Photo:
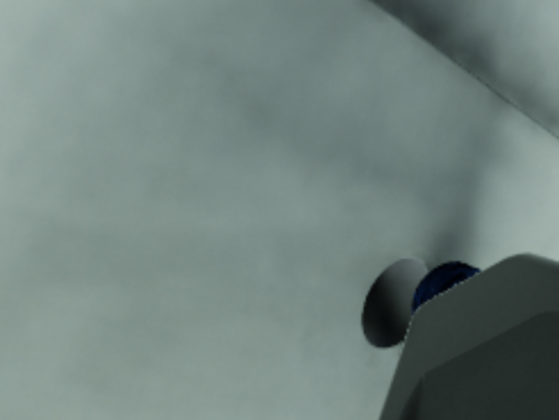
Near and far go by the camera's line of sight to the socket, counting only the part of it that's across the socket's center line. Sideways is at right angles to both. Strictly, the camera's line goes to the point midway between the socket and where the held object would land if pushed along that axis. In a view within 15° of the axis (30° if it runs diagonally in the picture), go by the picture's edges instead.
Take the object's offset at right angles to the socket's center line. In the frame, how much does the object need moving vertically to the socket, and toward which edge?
2 mm, toward the bottom edge
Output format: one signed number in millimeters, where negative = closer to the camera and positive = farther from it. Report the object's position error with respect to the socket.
4
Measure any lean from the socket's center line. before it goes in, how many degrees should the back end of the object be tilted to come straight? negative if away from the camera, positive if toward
-25°
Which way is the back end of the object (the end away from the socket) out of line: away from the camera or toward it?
Toward it
